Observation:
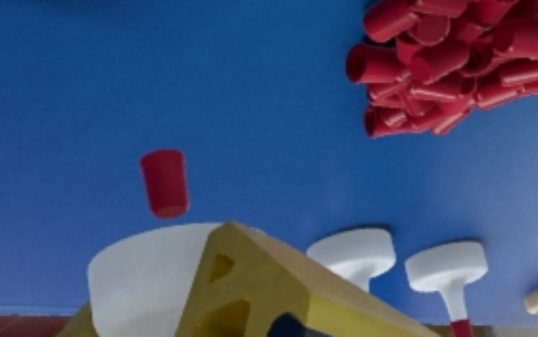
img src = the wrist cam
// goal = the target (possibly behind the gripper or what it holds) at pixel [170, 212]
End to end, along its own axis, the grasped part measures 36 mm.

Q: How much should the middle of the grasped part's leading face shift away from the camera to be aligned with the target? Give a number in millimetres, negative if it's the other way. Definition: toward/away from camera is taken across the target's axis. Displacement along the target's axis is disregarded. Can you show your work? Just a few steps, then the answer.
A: Leading end at (180,260), target at (170,212)
Gap along the axis ≈ 10.7 mm
Pushed straight on, it lands at (171,202)
Its miss has a component of 9.4 px closer to the camera
Scale that way ≈ 2.12 px/mm
Offset = 9.4 / 2.12 = 4.4 mm
Answer: 4.4

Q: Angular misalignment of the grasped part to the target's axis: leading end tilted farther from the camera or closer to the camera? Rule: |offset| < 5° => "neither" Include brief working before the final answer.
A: Leading end at (180,260)
10 mm back along its center line: (189,316)
If it were straight, that would be at (190,316)
The difference has a component of 0.4 px closer to the camera
At about 1.47 px/mm, that's 0.4 / 1.47 = 0.3 mm
Its rear end leans asin(0.3 / 10) = 2° that way, so its leading end points farther from the camera
Answer: neither

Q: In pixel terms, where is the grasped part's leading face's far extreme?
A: (185,289)

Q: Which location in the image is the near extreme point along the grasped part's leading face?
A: (175,225)

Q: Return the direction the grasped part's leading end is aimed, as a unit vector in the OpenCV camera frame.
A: [-0.13, -0.95, 0.30]

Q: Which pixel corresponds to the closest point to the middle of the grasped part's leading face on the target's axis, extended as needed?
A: (179,268)
